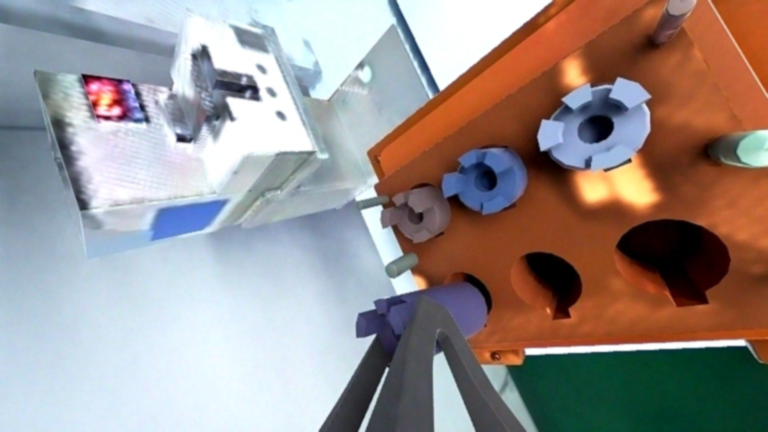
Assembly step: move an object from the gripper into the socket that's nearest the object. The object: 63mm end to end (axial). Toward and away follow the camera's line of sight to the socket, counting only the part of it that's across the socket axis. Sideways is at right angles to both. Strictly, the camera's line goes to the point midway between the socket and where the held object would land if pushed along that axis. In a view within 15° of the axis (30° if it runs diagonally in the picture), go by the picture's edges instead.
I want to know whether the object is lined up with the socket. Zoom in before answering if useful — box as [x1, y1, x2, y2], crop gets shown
[330, 162, 600, 432]
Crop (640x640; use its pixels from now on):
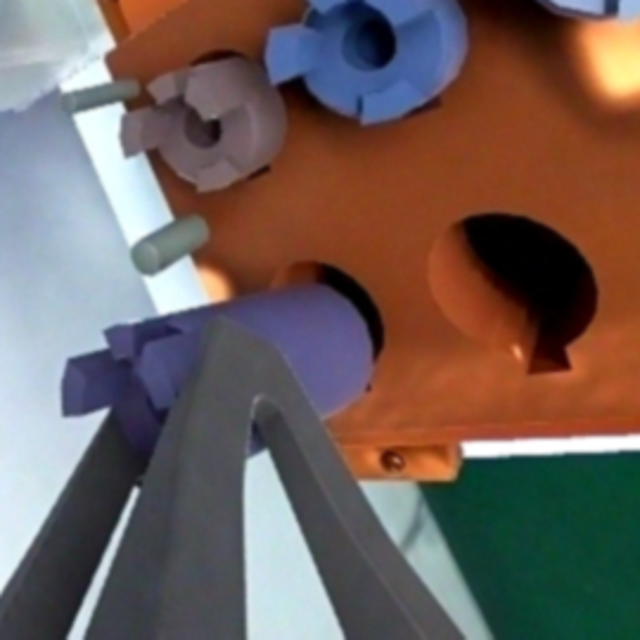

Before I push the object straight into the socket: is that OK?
No. Swing the object's back end 14° to the right and 7° away from the viewer, pivoting on its leading end. Then push it straight in.

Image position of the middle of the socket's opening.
(326, 327)

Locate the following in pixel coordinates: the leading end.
(315, 343)

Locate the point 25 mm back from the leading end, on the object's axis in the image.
(251, 366)

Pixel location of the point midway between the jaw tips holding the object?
(193, 368)

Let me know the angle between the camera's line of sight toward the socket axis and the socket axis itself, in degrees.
35

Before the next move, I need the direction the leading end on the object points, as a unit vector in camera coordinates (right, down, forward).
[0.72, 0.04, 0.69]

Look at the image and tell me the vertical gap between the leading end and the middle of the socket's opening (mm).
7.0

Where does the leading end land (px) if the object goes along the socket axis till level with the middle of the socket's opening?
(326, 329)
